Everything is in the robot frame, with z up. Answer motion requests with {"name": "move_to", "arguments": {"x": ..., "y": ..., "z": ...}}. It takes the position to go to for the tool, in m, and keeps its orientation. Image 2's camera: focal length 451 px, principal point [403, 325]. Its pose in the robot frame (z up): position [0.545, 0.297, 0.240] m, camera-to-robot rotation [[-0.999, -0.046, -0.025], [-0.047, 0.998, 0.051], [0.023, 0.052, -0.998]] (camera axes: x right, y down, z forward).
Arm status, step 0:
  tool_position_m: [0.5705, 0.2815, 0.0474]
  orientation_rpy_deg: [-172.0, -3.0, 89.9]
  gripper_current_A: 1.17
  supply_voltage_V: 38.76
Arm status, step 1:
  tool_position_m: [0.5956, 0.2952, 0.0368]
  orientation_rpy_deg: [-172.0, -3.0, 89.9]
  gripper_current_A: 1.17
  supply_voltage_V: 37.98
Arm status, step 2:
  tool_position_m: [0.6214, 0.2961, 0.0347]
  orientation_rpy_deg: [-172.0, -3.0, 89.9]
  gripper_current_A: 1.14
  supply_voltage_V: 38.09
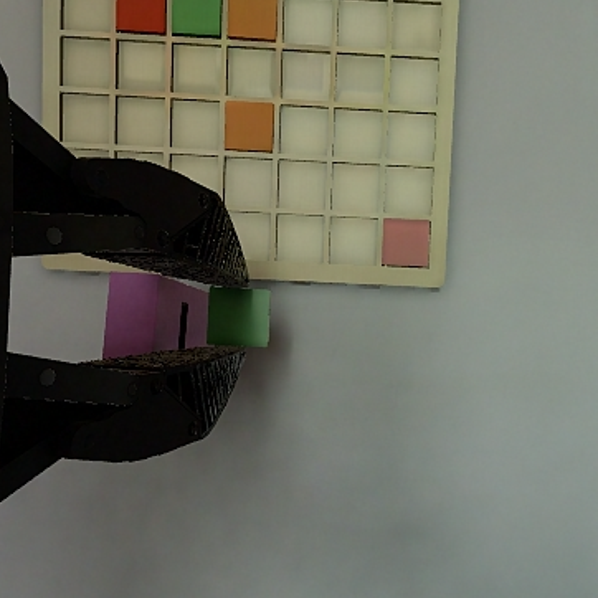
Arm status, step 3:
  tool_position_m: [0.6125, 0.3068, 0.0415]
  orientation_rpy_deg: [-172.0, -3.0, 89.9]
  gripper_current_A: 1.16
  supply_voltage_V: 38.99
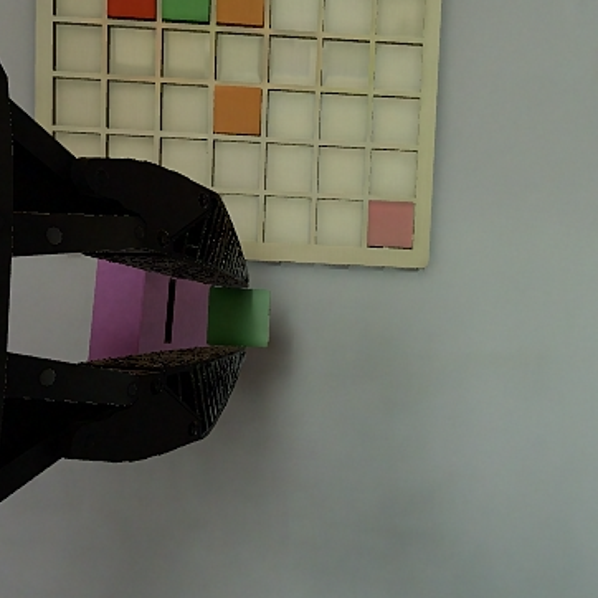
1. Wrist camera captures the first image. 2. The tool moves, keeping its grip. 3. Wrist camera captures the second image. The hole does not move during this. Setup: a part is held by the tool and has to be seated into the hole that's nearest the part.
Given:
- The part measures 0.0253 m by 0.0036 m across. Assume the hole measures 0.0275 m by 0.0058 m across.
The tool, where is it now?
[0.6125, 0.3068, 0.0415]
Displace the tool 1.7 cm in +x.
{"name": "move_to", "arguments": {"x": 0.6295, "y": 0.3068, "z": 0.0415}}
